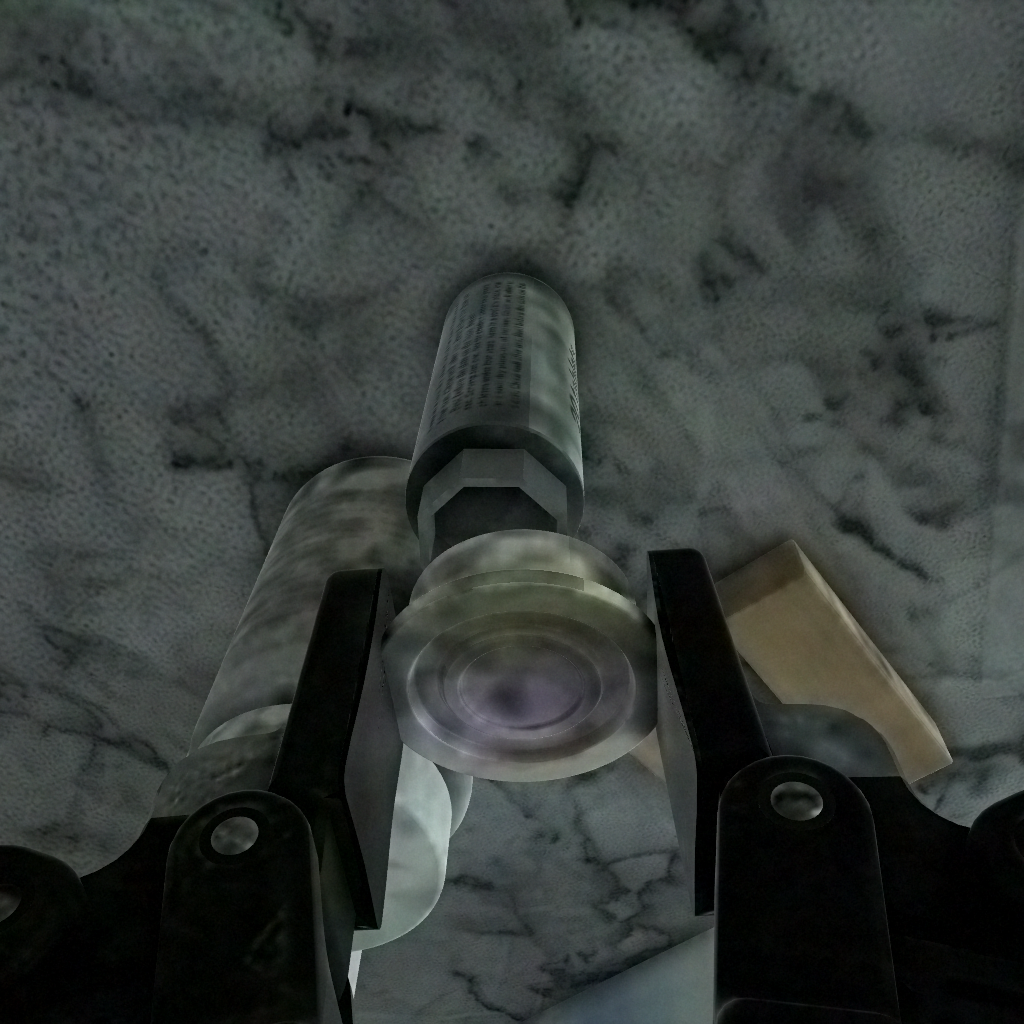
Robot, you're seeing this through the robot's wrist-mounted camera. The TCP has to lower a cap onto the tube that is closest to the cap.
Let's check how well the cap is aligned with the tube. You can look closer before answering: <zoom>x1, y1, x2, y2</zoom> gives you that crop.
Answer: <zoom>300, 270, 790, 760</zoom>
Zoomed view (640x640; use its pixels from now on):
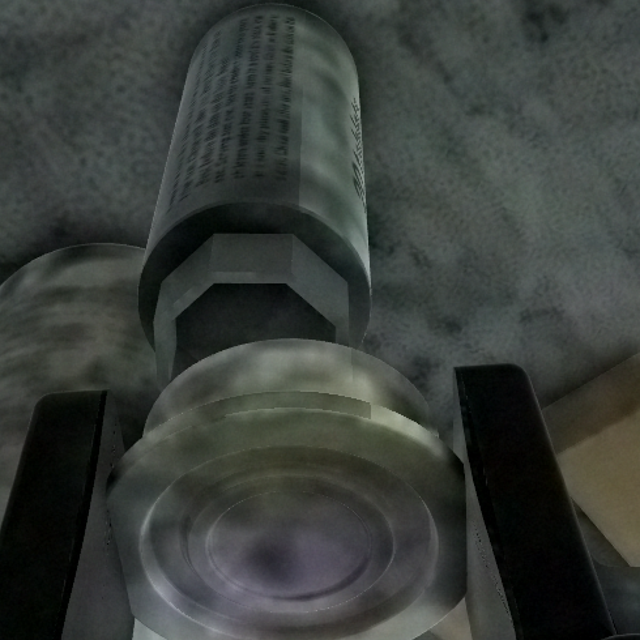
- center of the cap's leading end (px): (290, 448)
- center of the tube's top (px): (251, 356)
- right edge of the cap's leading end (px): (438, 454)
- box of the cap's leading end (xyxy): [143, 336, 438, 546]
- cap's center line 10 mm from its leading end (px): (289, 527)
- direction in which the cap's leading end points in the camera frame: [0.01, -0.64, 0.77]
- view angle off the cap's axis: 45°
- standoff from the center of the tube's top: 24.5 mm
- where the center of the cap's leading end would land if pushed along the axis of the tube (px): (294, 317)

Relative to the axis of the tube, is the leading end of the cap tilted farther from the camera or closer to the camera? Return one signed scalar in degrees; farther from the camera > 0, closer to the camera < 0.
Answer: -9

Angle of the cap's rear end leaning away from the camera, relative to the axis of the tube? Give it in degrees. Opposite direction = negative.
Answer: 9

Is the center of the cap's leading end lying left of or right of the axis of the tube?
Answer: right

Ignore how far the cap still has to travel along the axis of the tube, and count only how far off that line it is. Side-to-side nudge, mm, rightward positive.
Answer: -4.6 mm

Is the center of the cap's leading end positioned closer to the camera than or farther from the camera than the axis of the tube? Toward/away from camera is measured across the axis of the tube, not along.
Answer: closer
